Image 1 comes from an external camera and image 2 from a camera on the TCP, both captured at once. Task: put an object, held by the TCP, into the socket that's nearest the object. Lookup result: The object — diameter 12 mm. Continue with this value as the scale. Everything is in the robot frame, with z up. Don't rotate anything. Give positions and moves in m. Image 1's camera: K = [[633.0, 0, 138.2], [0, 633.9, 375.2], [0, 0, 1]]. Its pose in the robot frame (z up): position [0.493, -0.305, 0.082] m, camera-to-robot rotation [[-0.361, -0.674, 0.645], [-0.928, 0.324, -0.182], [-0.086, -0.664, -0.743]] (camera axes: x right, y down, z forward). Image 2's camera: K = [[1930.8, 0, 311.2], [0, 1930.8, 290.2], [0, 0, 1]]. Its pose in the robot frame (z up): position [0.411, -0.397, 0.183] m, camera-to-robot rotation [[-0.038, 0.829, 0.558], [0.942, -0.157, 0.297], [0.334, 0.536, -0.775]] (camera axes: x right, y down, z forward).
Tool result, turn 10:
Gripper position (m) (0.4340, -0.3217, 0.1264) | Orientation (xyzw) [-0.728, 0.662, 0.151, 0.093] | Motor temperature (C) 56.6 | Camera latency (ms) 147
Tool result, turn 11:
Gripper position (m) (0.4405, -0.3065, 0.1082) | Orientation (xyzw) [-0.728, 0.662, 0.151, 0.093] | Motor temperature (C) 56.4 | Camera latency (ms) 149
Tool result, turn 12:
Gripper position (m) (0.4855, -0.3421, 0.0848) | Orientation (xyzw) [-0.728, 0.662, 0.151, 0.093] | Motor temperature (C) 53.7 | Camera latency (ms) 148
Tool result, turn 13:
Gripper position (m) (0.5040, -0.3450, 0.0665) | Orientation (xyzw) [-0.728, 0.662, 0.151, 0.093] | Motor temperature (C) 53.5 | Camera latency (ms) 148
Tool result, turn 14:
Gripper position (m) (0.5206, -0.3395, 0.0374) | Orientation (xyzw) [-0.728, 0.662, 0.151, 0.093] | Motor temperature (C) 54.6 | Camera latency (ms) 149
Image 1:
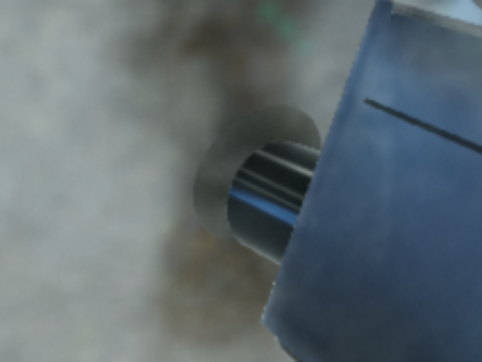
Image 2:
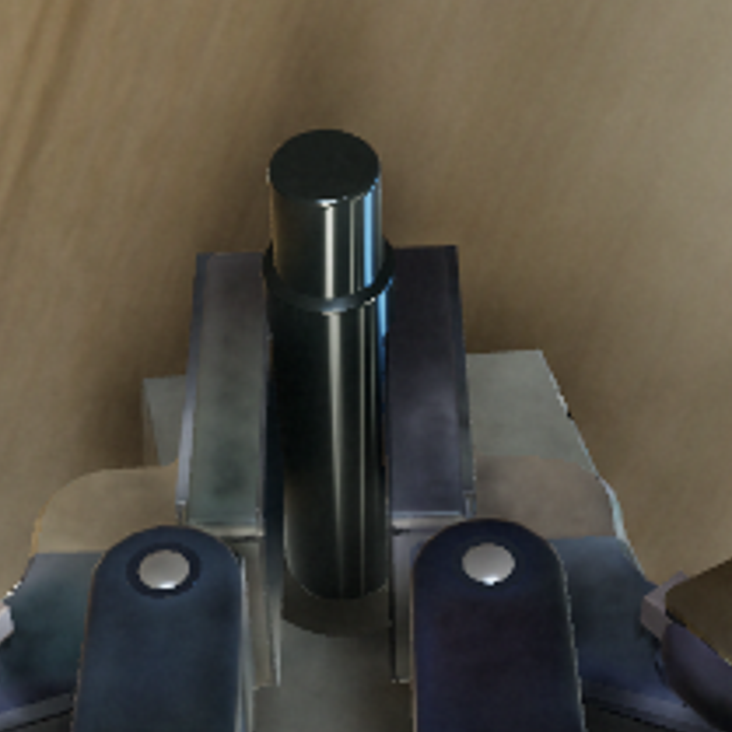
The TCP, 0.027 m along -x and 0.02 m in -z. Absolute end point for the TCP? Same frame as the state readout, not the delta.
(0.4936, -0.3395, 0.0174)

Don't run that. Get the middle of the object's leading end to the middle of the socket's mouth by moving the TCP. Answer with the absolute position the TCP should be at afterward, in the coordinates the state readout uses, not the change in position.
(0.5240, -0.3400, 0.0377)
